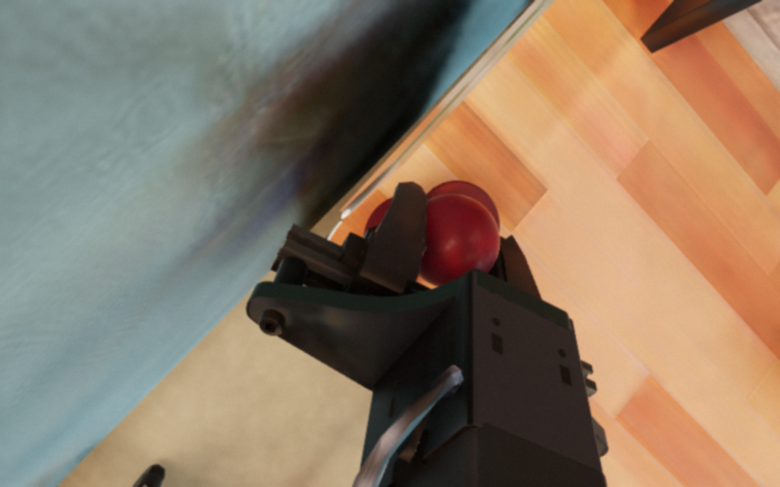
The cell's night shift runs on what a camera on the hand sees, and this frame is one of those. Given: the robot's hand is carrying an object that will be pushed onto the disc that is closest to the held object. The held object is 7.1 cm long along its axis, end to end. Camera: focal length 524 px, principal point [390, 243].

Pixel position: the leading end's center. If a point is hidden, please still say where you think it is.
[407, 240]
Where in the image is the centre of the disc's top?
[458, 225]
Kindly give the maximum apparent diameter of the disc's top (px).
91 px
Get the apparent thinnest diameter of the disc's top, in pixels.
85 px
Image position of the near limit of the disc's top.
[414, 225]
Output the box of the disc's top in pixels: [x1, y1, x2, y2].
[414, 180, 500, 270]
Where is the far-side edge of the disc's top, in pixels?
[501, 226]
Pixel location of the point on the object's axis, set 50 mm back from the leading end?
[447, 241]
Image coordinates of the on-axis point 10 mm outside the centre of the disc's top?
[467, 225]
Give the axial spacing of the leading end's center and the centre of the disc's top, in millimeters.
0.9 mm
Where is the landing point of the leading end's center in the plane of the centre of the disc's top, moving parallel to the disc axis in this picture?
[407, 240]
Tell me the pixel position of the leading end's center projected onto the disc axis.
[459, 225]
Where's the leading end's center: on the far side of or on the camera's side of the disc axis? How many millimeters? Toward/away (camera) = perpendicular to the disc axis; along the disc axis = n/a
camera's side, 23.5 mm
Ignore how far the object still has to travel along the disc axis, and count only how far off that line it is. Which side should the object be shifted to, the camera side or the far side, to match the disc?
The far side, 23.5 mm.
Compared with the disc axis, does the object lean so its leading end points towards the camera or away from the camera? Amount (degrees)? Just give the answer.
0°
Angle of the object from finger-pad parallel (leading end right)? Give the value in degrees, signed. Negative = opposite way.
0
